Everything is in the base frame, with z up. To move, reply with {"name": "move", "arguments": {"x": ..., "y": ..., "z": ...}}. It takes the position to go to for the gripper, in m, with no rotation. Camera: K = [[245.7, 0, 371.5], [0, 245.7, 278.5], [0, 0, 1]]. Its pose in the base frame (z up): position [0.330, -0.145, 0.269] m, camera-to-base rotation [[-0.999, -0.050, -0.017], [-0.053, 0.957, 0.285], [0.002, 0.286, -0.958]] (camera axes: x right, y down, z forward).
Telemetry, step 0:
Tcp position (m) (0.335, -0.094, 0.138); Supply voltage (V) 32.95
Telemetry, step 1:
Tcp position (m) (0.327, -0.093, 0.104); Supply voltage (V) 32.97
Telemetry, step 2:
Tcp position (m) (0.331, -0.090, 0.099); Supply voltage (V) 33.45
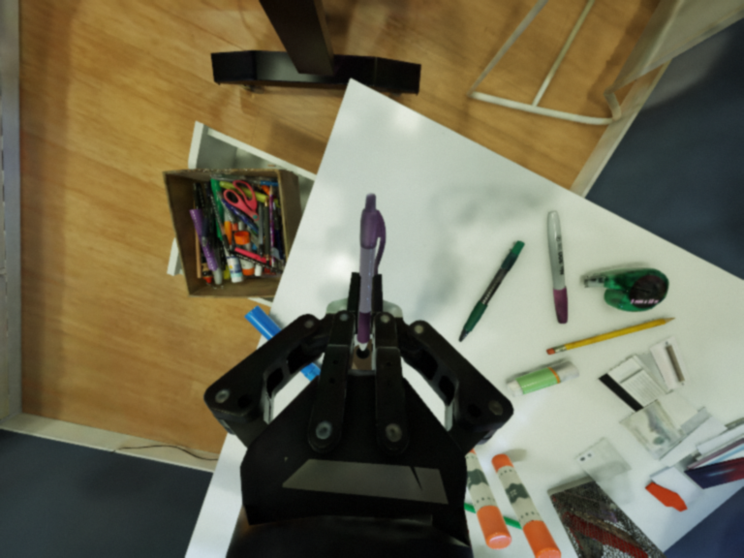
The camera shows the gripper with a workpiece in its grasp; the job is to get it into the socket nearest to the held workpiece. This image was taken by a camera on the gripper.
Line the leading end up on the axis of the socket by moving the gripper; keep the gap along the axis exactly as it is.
{"name": "move", "arguments": {"x": 0.331, "y": -0.092, "z": 0.094}}
